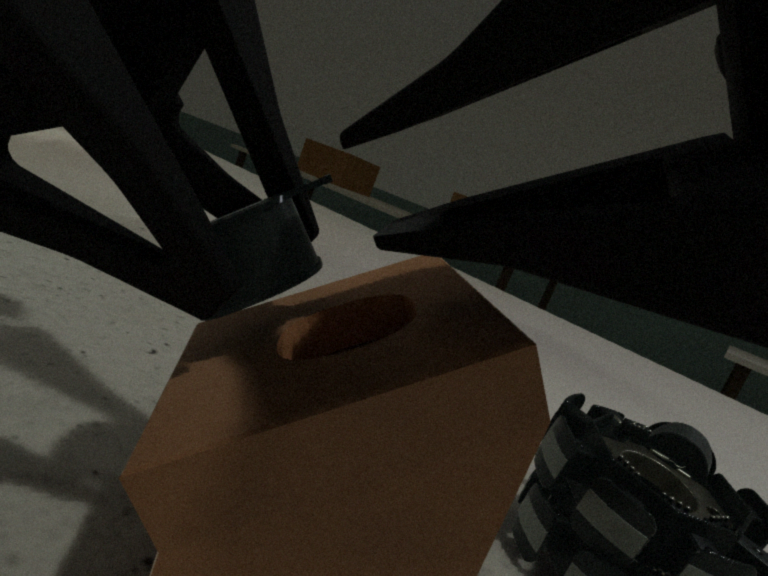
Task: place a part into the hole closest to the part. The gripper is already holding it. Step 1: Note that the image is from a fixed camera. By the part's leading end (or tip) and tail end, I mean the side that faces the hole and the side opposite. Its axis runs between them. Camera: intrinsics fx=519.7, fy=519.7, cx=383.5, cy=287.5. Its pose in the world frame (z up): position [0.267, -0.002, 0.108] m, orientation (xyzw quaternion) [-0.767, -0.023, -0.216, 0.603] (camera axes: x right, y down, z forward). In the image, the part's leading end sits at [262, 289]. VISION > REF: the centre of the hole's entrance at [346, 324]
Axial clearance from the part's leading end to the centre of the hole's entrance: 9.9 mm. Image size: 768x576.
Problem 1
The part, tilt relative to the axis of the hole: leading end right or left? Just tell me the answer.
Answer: Right
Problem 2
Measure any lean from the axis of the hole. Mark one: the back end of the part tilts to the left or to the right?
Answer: left
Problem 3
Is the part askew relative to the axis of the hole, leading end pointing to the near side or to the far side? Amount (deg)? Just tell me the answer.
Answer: 4° to the near side
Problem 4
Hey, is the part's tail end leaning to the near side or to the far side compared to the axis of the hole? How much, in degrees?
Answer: 4° to the far side
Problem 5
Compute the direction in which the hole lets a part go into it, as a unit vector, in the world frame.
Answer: [0.60, 0.00, -0.80]
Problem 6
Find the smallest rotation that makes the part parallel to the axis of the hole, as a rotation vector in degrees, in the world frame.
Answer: [3, 6, 3]
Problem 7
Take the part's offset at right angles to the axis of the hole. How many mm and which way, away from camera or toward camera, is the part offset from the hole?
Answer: 17 mm away from the camera.
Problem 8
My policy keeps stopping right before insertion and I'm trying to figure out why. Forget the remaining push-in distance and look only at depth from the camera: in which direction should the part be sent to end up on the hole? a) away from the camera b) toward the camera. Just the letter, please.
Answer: b
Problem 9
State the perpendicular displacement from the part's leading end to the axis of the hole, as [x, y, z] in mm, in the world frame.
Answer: [13.4, -16.2, 10.1]
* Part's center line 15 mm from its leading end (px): [236, 235]
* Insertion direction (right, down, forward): [0.26, 0.91, 0.33]
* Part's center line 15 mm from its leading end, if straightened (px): [242, 234]
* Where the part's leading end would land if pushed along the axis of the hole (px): [275, 324]
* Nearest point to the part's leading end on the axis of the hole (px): [334, 286]
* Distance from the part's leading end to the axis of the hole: 23 mm
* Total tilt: 7°
